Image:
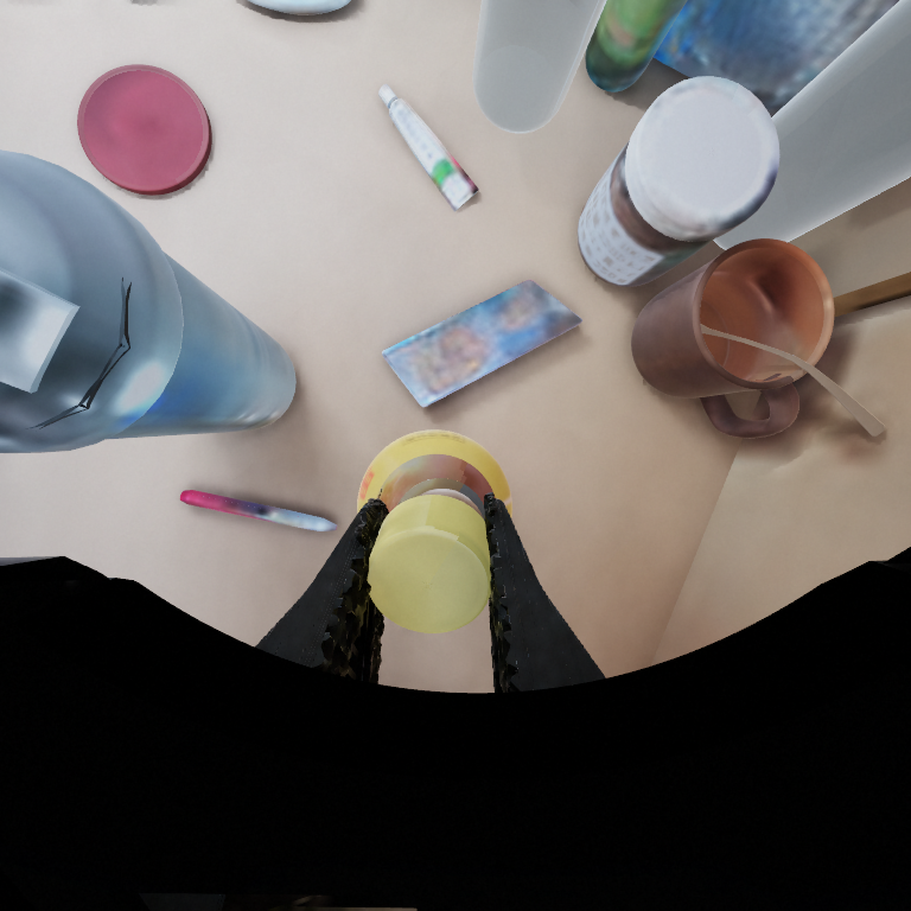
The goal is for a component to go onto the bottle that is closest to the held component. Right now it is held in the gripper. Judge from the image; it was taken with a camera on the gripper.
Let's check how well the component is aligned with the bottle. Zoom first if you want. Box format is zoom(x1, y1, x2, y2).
zoom(350, 460, 550, 660)
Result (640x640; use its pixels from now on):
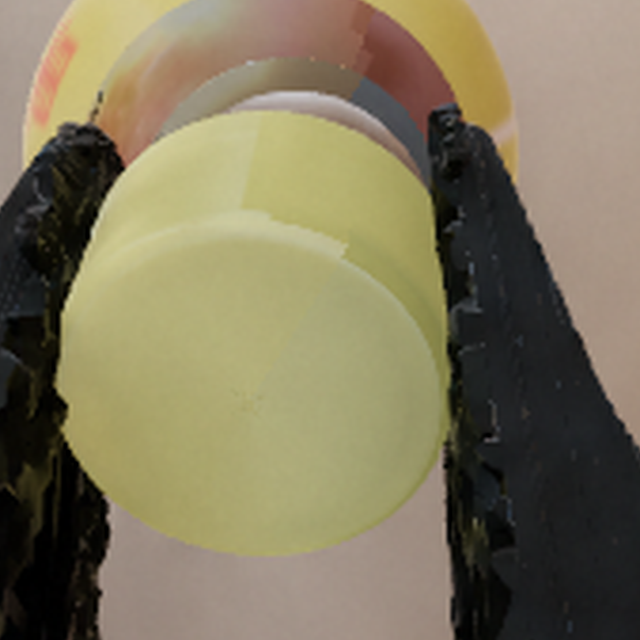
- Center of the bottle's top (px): [299, 243]
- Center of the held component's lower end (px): [273, 274]
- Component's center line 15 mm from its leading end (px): [251, 386]
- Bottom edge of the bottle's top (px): [299, 374]
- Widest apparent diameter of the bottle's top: 264 px
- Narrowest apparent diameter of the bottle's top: 254 px
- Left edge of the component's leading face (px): [91, 263]
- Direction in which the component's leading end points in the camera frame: [0.06, -0.35, 0.93]
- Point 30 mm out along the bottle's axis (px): [323, 329]
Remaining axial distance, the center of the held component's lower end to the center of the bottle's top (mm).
Can't tell exactly when looking along the axis: about 8 to 23 mm. A look from the side would settle it.
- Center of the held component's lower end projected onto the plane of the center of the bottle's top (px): [265, 233]
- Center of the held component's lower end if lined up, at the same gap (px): [311, 285]
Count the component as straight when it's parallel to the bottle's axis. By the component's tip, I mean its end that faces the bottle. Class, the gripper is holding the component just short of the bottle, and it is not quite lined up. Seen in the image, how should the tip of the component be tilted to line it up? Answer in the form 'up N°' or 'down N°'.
down 19°
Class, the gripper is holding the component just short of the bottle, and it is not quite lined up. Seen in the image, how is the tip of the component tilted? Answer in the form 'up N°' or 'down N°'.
up 19°
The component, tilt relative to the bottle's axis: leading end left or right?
Right
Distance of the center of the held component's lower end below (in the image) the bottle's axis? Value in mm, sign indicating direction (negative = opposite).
-1.0
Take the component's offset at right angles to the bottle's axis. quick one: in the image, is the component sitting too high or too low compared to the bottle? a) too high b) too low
a
